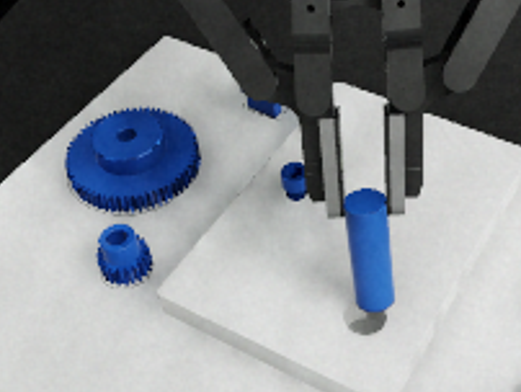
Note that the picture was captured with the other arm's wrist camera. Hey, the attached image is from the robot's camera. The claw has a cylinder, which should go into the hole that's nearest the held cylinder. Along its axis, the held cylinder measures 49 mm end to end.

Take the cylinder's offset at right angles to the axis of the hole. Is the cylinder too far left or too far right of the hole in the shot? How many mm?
Right, 3.9 mm
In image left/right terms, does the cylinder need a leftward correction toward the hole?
Yes
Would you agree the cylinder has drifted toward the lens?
No
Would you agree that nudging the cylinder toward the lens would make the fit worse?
No
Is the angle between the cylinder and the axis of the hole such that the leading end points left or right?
Right
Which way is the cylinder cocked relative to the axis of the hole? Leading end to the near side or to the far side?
Near side
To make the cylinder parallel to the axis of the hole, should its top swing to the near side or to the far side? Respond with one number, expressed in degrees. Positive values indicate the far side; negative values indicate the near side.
-12
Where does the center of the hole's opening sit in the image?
(365, 316)
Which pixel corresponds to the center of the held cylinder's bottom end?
(375, 299)
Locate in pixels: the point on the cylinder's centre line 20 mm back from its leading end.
(371, 261)
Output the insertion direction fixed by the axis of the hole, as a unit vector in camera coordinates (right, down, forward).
[0.00, 0.63, 0.78]
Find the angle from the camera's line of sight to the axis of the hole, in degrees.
34
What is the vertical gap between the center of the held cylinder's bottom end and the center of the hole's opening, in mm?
4.9
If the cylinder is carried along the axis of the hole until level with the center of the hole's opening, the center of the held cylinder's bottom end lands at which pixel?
(375, 306)
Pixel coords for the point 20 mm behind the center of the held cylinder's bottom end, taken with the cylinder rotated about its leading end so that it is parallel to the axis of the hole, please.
(375, 269)
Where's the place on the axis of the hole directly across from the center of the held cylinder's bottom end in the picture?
(365, 309)
